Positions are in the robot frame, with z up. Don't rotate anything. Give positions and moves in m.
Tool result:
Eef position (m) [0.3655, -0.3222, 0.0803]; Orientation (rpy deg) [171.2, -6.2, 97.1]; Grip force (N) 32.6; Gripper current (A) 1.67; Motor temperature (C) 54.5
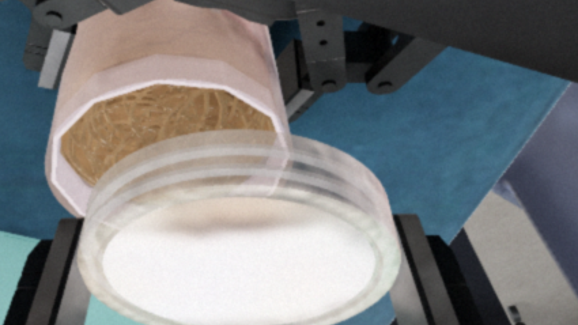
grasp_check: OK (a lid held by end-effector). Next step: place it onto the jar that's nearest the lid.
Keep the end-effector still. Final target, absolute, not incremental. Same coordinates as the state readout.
[0.3655, -0.3222, 0.0803]
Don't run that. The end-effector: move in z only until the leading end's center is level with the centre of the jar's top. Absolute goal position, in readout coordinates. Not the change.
[0.3655, -0.3222, 0.0547]
